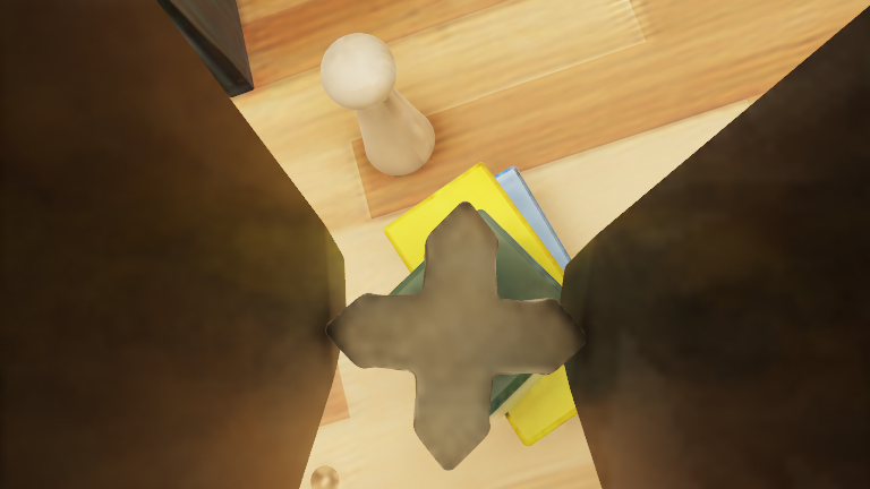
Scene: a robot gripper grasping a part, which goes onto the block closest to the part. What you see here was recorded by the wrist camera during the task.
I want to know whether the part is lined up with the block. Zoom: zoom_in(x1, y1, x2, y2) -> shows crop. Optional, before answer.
zoom_in(240, 29, 700, 489)
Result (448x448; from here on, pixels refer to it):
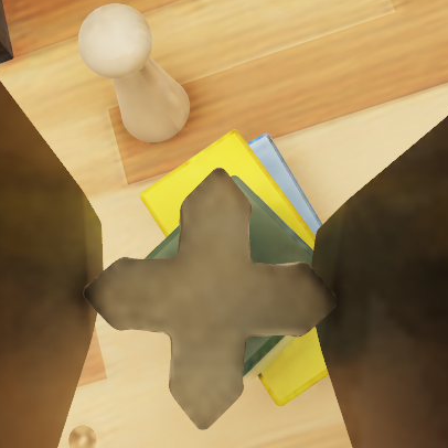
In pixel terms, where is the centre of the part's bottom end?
(203, 291)
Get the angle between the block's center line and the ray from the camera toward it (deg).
10°
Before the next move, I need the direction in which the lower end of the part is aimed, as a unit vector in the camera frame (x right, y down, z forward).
[-0.02, 0.10, 0.99]
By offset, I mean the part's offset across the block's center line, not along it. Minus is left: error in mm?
-3.1 mm
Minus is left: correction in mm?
3.1 mm
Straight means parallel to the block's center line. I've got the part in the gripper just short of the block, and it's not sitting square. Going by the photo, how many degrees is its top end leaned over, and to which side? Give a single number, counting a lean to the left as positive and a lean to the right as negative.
-11°
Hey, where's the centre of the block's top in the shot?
(230, 277)
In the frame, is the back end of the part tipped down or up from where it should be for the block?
down
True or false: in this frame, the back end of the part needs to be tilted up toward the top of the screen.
True
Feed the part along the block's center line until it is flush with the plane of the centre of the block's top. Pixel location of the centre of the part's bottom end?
(213, 299)
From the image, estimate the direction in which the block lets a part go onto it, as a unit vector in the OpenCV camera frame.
[0.17, 0.23, 0.96]
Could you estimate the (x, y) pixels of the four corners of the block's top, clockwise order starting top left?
(122, 276), (233, 170), (344, 278), (226, 392)
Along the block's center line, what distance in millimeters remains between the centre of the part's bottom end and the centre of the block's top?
Hard to tell from nearly end-on: probably 10 to 23 mm. A side view would settle it.
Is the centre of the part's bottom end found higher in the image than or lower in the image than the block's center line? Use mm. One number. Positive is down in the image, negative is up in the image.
+4.0
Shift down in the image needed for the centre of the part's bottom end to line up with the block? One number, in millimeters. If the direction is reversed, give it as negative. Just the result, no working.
-4.0
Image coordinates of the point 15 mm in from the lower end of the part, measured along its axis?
(207, 294)
